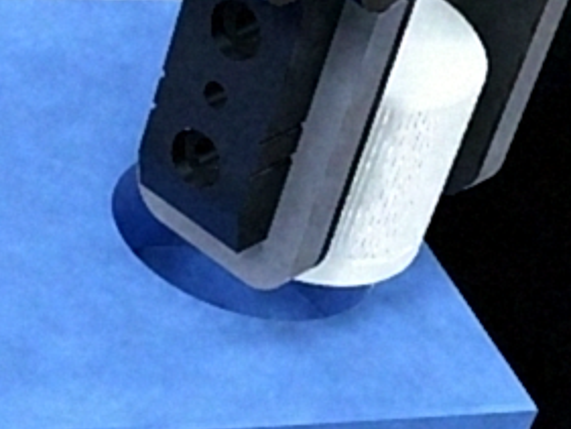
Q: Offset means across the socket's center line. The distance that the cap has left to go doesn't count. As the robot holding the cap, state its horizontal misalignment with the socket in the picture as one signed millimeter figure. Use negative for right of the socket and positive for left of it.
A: -5 mm
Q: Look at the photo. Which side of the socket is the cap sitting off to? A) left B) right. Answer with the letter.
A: B
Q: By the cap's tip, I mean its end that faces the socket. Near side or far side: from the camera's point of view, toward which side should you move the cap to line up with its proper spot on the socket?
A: Far side
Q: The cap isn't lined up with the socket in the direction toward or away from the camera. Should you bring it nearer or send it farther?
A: Farther
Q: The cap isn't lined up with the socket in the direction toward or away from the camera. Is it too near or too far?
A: Too near
